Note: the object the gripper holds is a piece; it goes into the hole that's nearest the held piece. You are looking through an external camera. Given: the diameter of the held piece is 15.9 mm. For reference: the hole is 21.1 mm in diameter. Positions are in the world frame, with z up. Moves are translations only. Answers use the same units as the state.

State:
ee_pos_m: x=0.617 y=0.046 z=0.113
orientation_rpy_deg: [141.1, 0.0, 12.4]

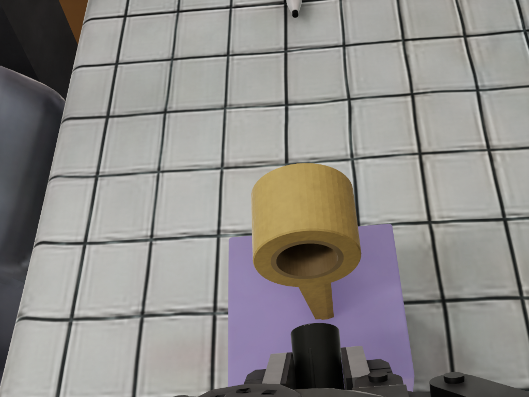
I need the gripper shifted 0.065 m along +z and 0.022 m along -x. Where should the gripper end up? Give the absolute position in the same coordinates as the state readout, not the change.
x=0.595 y=0.046 z=0.178
